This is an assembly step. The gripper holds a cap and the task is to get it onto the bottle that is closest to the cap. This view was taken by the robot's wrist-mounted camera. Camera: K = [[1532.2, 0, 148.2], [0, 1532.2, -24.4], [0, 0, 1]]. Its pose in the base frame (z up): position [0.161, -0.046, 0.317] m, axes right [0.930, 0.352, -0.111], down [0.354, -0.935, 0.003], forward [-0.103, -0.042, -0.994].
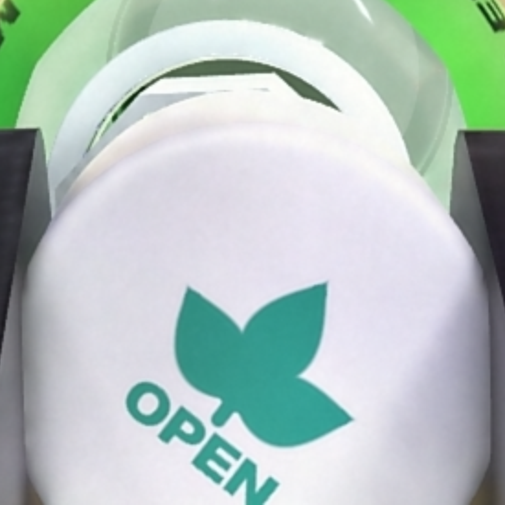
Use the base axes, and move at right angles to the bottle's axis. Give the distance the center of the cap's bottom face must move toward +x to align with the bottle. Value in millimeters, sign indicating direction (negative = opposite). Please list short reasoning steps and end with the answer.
Move to the right ≈ -2.8 mm, along [0.94, 0.35, 0.00]
Move toward the bottom of the picture ≈ -3.0 mm, along [0.35, -0.94, 0.00]
x: -2.8 × 0.94 + -3.0 × 0.35 = -3.7 mm
So: -3.7
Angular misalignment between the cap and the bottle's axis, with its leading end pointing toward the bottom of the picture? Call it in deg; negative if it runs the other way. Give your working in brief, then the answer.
Leading end at [248, 298]
20 mm back along its center line: [252, 369]
If it were straight, that would be at [232, 370]
The difference has a component of 1.6 px toward the top of the picture
At about 17.02 px/mm, that's 1.6 / 17.02 = 0.1 mm
Its rear end leans asin(0.1 / 20) = 0° that way
So: 0
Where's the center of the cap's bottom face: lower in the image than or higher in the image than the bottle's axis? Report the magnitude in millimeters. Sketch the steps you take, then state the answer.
Leading end at [248, 298], bottle at [212, 246]
Gap along the axis ≈ 3.4 mm
Pushed straight on, it lands at [250, 288]
Its miss has a component of 40.9 px toward the bottom of the picture
Scale that way ≈ 13.5 px/mm
Offset = 40.9 / 13.5 = 3.0 mm
So: lower, 3.0 mm
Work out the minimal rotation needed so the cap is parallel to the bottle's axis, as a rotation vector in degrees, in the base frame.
[1, -3, 0]
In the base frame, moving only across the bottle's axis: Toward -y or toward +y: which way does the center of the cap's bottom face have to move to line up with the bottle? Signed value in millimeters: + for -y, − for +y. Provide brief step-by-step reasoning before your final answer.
Move to the right ≈ -2.8 mm, along [0.94, 0.35, 0.00]
Move toward the bottom of the picture ≈ -3.0 mm, along [0.35, -0.94, 0.00]
y: -2.8 × 0.35 + -3.0 × -0.94 = 1.8 mm
So: -1.8
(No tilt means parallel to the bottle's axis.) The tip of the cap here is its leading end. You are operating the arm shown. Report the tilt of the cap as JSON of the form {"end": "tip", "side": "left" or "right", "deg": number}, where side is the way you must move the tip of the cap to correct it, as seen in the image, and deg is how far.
{"end": "tip", "side": "right", "deg": 3}
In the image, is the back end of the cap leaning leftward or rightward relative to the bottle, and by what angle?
Rightward, 3°
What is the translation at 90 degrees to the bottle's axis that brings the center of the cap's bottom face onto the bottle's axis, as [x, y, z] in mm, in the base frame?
[-3.7, 1.9, 0.0]
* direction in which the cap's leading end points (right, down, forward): [0.05, 0.00, 1.00]
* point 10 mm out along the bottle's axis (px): [202, 273]
